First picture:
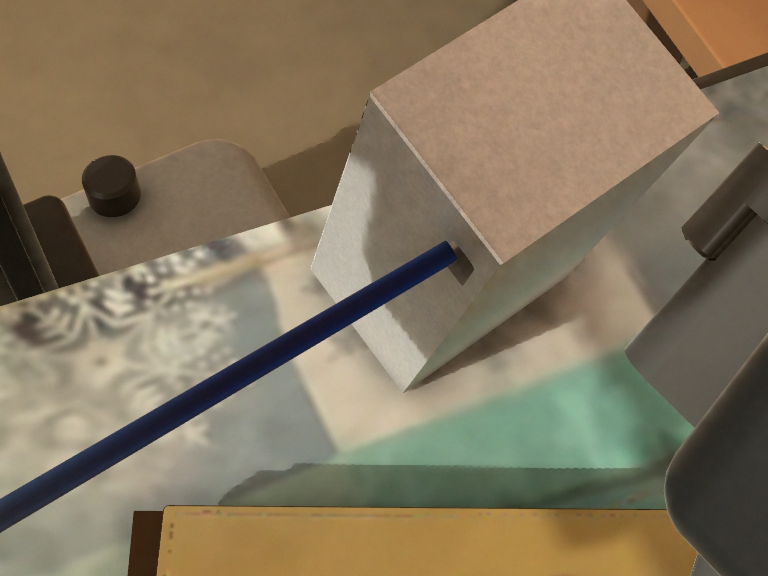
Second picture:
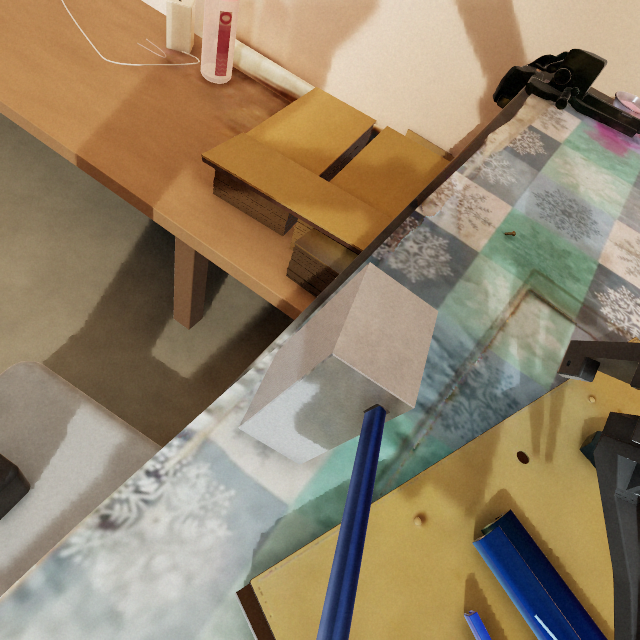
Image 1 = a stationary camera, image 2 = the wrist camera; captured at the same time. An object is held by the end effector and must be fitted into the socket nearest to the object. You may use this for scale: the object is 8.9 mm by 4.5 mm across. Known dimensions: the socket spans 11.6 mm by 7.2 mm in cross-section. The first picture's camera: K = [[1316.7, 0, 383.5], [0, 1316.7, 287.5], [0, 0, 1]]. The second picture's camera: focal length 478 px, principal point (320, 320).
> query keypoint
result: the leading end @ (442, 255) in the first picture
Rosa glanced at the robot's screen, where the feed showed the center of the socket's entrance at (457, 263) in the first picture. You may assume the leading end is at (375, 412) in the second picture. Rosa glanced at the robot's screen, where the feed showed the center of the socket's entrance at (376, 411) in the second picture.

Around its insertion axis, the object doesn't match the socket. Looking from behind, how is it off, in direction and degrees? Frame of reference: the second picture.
Clockwise by 11°
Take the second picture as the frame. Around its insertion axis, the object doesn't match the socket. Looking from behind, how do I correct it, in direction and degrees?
Counter-clockwise by 11°
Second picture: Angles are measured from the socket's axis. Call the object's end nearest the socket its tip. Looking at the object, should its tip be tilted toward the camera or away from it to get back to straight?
toward
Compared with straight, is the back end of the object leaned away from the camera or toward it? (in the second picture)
Toward the camera
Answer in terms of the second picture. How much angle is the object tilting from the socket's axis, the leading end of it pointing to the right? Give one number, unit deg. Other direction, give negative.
-5
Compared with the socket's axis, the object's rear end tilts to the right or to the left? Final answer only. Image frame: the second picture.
Right
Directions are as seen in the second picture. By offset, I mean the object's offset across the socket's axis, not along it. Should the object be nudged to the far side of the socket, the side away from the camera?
Yes
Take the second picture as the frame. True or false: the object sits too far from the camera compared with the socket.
False
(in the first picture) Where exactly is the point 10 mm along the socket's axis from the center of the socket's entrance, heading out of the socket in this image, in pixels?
(417, 290)
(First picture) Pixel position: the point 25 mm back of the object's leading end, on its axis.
(342, 314)
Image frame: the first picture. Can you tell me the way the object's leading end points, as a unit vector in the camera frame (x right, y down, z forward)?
[0.75, -0.44, 0.50]
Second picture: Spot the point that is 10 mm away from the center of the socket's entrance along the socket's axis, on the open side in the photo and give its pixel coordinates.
(370, 432)
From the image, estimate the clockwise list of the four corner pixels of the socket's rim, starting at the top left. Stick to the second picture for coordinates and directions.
(362, 411), (377, 403), (391, 411), (375, 420)
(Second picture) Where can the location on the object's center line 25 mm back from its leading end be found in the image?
(366, 461)
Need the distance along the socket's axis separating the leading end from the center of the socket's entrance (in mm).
3.1
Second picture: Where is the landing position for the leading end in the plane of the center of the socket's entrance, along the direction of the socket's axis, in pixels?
(377, 406)
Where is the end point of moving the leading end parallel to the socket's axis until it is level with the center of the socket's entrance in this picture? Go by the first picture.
(454, 247)
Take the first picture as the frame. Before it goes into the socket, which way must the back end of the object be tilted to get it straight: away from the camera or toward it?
The back end must be tilted 12° away from the camera.
